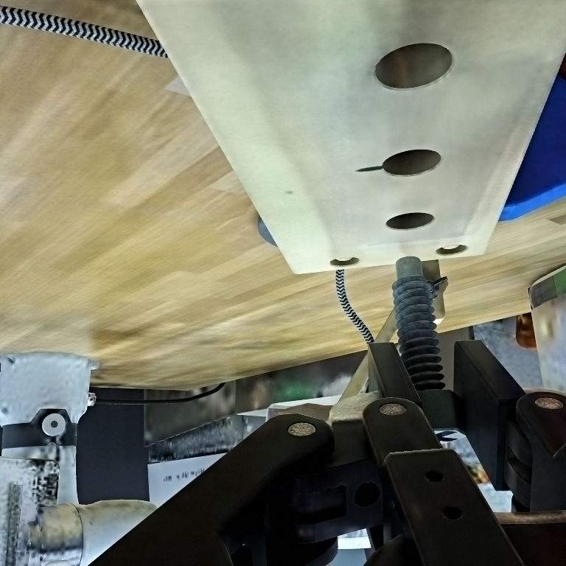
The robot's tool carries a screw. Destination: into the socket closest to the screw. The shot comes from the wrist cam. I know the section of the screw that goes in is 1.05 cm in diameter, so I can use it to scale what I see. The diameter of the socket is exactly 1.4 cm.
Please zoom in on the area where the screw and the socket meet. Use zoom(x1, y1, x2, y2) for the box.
zoom(280, 150, 500, 370)
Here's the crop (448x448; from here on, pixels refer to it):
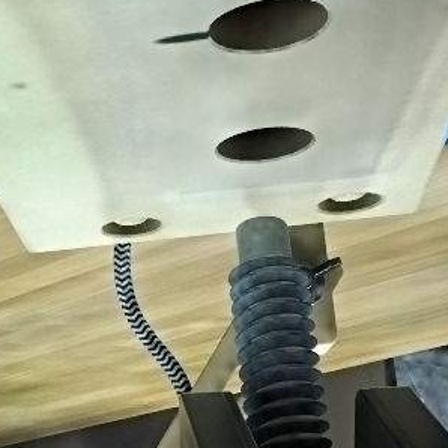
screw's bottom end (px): [260, 226]
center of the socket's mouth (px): [264, 145]
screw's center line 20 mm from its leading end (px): [277, 355]
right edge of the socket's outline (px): [313, 139]
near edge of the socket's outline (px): [263, 128]
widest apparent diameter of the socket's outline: 97 px
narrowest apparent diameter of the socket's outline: 33 px
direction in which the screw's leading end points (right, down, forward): [-0.03, -0.90, 0.43]
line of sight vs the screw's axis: 63.3 deg
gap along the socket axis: 13.4 mm
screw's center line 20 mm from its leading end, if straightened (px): [276, 362]
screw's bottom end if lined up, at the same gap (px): [274, 231]
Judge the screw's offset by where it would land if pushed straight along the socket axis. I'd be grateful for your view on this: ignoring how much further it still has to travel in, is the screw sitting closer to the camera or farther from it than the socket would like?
closer
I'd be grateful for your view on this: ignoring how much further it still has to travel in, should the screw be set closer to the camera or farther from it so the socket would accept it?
farther
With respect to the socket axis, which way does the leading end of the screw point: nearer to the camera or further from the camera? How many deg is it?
9.8 deg further
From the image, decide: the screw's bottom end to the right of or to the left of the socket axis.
left
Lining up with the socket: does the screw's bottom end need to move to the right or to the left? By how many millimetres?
1.9 mm right
